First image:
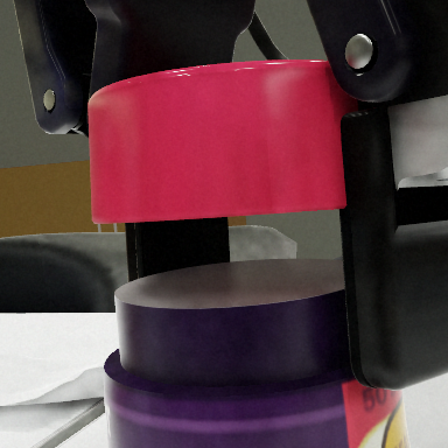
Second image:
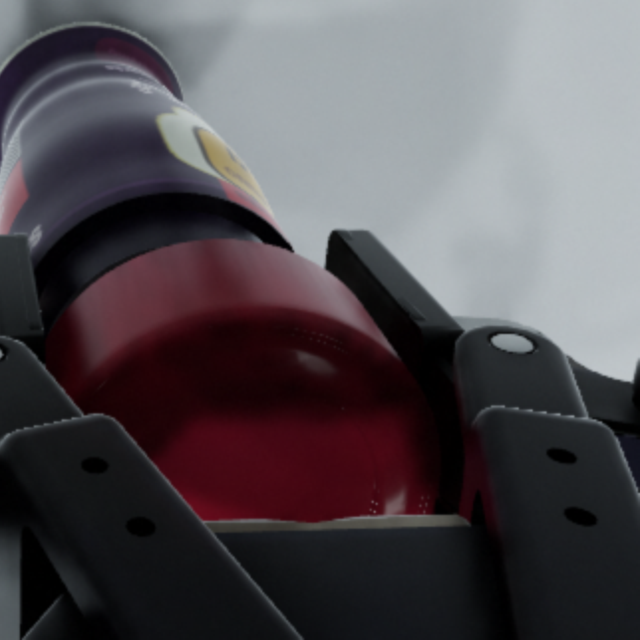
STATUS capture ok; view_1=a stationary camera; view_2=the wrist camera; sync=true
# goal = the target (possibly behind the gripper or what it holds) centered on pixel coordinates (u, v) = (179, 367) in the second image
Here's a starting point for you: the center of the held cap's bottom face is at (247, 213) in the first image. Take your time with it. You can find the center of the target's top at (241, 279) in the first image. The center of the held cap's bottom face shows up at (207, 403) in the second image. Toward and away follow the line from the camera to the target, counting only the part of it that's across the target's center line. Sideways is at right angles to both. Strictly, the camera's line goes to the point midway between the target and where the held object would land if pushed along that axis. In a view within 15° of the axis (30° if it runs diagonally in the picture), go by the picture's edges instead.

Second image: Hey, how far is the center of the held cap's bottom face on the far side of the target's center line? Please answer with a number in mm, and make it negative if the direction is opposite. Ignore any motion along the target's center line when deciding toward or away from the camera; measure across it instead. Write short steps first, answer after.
The second image: leading end at (207, 403), target at (179, 367)
The first image: leading end at (247, 213), target at (241, 279)
Let g be the gap along the axis, d the offset away from the second image's camera, and s the offset to the right in the second image
s ≈ 1.8 mm
In the second image it looks 5.9 mm out along the axis: 0.59 g + 0.81 d - 0.01 s = 5.9
In the first image it looks 10.7 mm out along the axis: 0.99 g - 0.15 d - 0.07 s = 10.7
Solving: g = 10.8 mm, d = -0.6 mm
Answer: -0.6
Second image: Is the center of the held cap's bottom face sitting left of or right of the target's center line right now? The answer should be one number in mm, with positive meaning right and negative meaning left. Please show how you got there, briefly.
Leading end at (207, 403), target at (179, 367)
Gap along the axis ≈ 10.9 mm
Pushed straight on, it lands at (189, 360)
Its miss has a component of 12.3 px right
Scale that way ≈ 6.69 px/mm
Offset = 12.3 / 6.69 = 1.8 mm
Answer: +1.8
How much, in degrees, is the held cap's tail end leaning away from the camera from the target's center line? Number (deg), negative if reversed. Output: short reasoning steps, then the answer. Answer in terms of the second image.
If it were straight, the held cap would be seen about 38° from end-on
It's seen about 34° from end-on
Its tail end leans 38 - 34 = 4° towards the camera, so its leading end points away from the camera
Answer: -4
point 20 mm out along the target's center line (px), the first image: (230, 159)
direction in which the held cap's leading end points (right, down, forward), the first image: [0.07, 1.00, -0.06]
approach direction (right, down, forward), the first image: [0.09, 1.00, 0.01]
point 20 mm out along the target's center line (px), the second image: (212, 452)
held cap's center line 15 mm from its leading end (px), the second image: (231, 467)
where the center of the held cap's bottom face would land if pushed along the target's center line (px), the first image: (253, 278)
